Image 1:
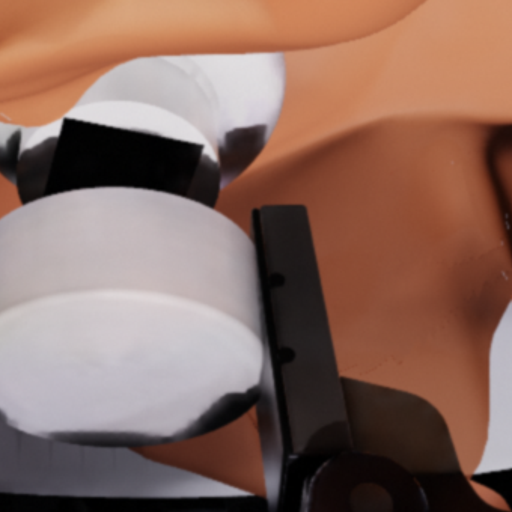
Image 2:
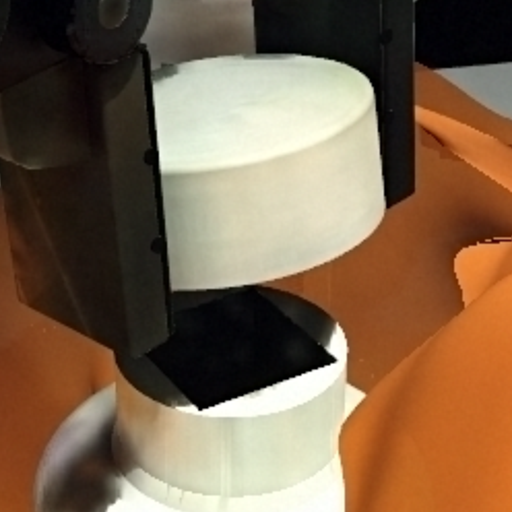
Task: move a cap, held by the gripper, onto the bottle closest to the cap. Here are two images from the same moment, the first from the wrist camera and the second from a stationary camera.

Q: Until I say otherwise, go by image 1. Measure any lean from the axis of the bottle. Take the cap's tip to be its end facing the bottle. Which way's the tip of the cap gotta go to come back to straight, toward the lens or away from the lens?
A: Away
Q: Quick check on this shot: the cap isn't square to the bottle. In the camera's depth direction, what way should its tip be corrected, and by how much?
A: Away from the camera, 10°
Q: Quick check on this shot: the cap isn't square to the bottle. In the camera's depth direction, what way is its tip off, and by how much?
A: Toward the camera, 10°
